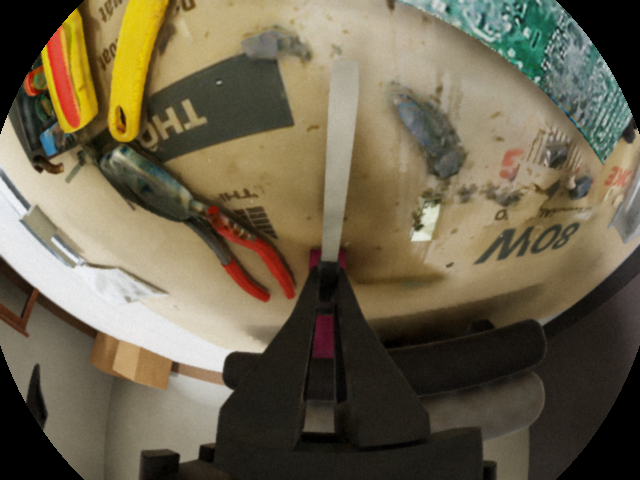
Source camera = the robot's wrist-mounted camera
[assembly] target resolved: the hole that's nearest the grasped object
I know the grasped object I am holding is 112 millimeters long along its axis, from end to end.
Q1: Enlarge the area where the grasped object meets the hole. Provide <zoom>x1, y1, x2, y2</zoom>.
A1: <zoom>280, 260, 380, 360</zoom>
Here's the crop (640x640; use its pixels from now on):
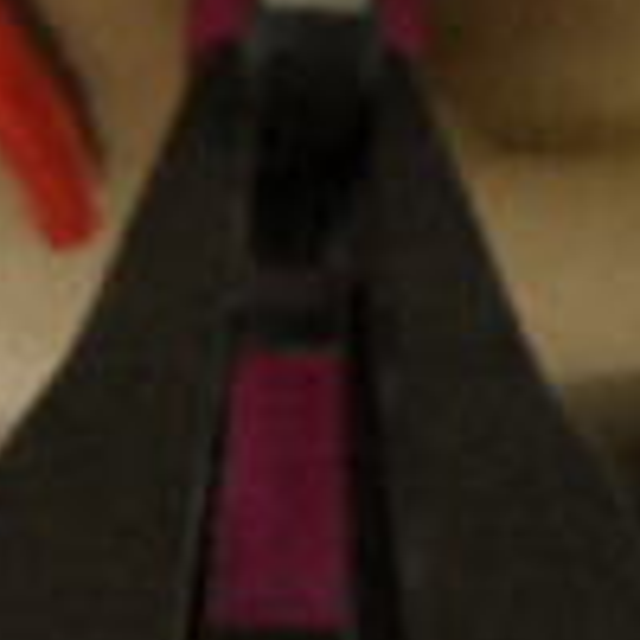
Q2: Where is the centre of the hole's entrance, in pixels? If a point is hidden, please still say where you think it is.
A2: (284, 301)
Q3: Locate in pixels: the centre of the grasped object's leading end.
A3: (290, 242)
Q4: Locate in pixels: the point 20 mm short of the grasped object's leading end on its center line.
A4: (301, 132)
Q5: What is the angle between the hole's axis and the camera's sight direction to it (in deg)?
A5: 22
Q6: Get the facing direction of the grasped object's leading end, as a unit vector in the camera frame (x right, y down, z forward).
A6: [-0.02, 0.63, 0.78]
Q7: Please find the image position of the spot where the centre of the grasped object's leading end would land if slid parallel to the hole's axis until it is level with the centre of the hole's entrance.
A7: (284, 322)
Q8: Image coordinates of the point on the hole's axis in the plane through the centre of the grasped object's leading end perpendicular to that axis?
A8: (290, 219)
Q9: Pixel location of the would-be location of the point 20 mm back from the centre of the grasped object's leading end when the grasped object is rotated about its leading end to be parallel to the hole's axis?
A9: (298, 131)
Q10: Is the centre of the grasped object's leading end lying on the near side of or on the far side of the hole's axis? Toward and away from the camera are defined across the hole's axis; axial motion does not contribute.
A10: Near side
